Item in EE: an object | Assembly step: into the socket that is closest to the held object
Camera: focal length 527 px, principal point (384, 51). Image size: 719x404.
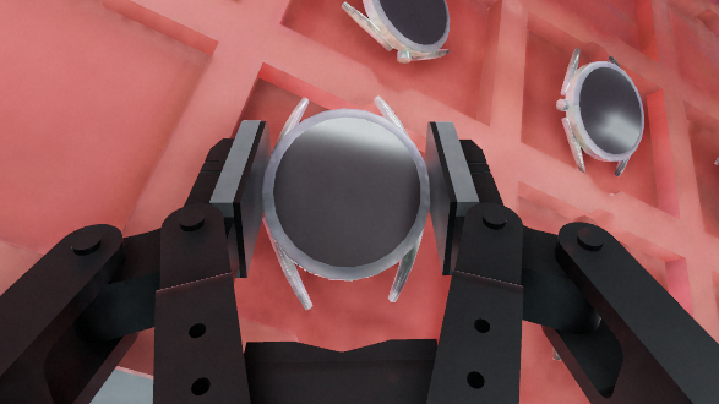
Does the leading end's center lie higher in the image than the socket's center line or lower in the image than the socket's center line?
Higher

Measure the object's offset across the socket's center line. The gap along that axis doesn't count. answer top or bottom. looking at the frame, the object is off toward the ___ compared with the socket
top

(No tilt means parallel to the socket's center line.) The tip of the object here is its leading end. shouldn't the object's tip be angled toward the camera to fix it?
yes

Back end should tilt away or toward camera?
away

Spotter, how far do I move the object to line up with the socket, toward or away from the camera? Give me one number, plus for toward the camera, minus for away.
-7.0 mm

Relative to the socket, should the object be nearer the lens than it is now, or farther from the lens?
Farther

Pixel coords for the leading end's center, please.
(345, 194)

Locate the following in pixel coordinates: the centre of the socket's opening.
(357, 215)

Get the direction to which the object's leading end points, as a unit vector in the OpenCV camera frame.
[-0.15, 0.42, 0.89]

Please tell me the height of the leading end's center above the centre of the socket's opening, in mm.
12.2 mm

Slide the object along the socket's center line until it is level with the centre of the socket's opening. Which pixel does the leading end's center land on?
(329, 204)

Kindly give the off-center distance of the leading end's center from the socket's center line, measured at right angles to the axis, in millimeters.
10.0 mm
